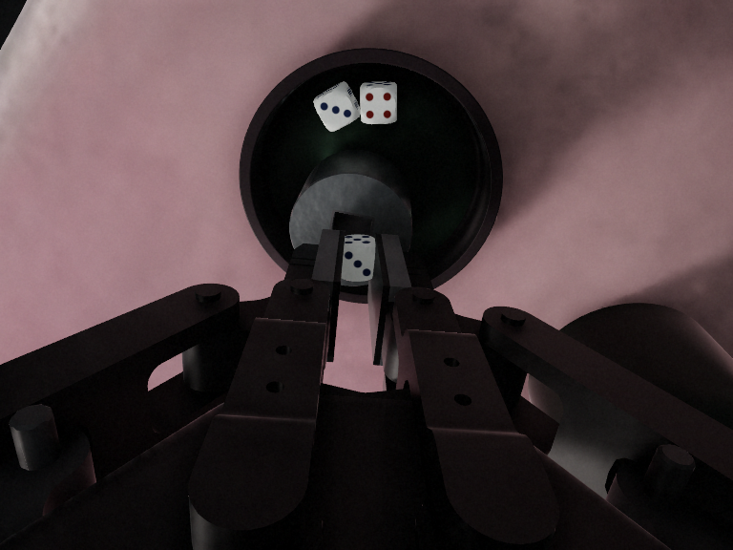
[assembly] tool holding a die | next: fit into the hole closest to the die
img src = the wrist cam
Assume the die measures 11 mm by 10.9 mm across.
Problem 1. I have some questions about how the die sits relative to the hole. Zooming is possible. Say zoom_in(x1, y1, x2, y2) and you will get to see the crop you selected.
zoom_in(270, 180, 410, 320)
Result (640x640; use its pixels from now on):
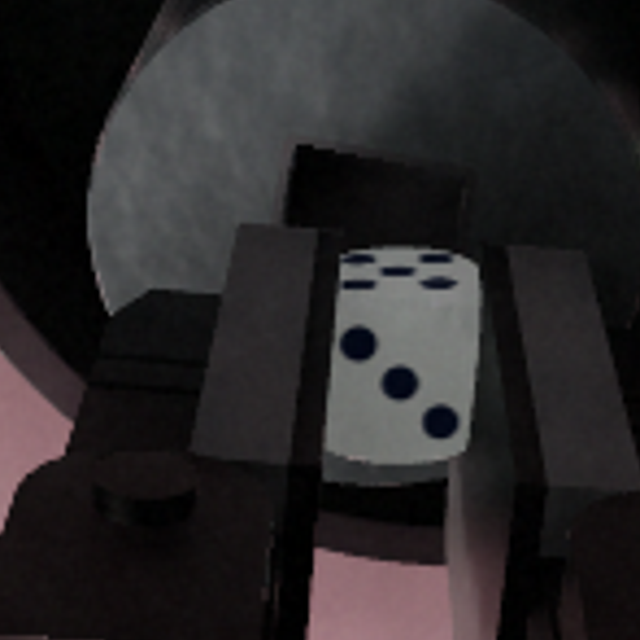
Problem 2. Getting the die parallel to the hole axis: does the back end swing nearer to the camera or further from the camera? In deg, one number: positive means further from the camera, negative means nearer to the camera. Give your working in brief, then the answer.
If it were straight, the die would be seen about 26° from end-on
It's seen about 19° from end-on
Its back end leans 26 - 19 = 7° nearer to the camera, so its leading end points further from the camera
So: 7
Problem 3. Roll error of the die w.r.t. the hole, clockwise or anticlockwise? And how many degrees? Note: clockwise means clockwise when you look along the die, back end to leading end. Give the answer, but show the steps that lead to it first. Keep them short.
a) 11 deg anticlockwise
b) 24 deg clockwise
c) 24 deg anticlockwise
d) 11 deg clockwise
Across its leading end, its midline runs from (314, 327) to (480, 324)
Matched to the hole, that would run from (315, 312) to (478, 339)
So it's rolled about 11° anticlockwise
So: a
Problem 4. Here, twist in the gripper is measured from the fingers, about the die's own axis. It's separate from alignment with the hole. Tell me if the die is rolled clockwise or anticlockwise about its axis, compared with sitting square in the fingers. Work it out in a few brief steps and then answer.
Across its leading end, its midline runs from (314, 327) to (480, 324)
Square in the fingers, that would run from (314, 319) to (479, 332)
So it's rolled about 6° anticlockwise
So: Anticlockwise
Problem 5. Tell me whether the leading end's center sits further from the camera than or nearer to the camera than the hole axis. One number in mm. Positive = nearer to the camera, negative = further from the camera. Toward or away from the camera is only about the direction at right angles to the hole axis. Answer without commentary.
-4.5
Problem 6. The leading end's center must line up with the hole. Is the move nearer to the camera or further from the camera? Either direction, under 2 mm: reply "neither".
Nearer
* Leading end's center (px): (397, 326)
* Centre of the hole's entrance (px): (367, 241)
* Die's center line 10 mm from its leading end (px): (399, 378)
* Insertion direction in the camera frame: [0.05, -0.47, 0.88]
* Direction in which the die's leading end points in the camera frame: [-0.03, -0.37, 0.93]
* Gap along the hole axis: 2.4 mm
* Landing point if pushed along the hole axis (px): (399, 310)
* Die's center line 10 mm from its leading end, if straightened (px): (386, 395)
